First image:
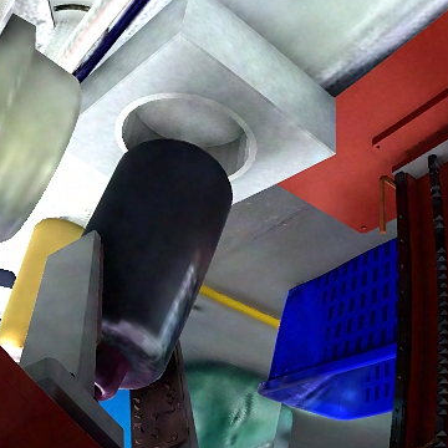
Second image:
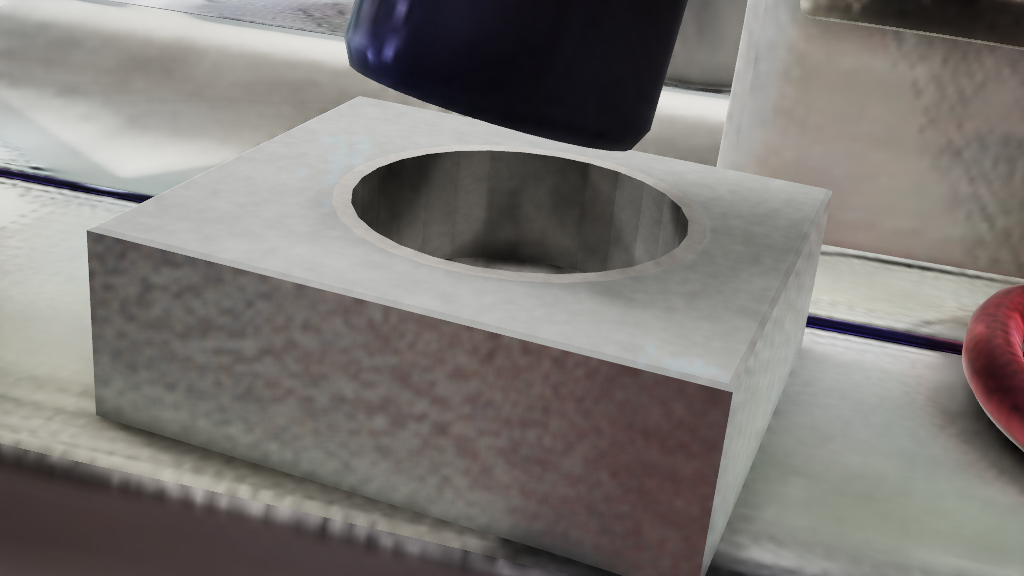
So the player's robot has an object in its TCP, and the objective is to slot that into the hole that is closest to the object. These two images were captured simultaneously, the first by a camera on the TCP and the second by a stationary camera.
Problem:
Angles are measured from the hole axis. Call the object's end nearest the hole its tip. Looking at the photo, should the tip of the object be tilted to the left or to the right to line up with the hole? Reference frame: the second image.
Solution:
To the right.
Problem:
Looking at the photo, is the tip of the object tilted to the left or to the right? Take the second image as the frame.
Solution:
To the left.
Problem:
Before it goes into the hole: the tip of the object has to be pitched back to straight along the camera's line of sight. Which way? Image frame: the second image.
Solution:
Away from the lens
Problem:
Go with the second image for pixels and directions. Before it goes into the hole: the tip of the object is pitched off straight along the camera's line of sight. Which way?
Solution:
Toward the lens
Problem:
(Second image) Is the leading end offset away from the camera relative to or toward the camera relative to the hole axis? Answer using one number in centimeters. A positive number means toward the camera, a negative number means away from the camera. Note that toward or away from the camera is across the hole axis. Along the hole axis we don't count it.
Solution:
0.14
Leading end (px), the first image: (175, 184)
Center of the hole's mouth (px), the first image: (184, 143)
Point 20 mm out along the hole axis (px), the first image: (176, 178)
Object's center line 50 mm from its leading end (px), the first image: (140, 264)
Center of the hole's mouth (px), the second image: (520, 205)
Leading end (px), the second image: (491, 103)
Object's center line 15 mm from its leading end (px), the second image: (517, 17)
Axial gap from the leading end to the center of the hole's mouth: 1.83 cm
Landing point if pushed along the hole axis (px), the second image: (483, 204)
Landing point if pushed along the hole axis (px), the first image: (182, 152)
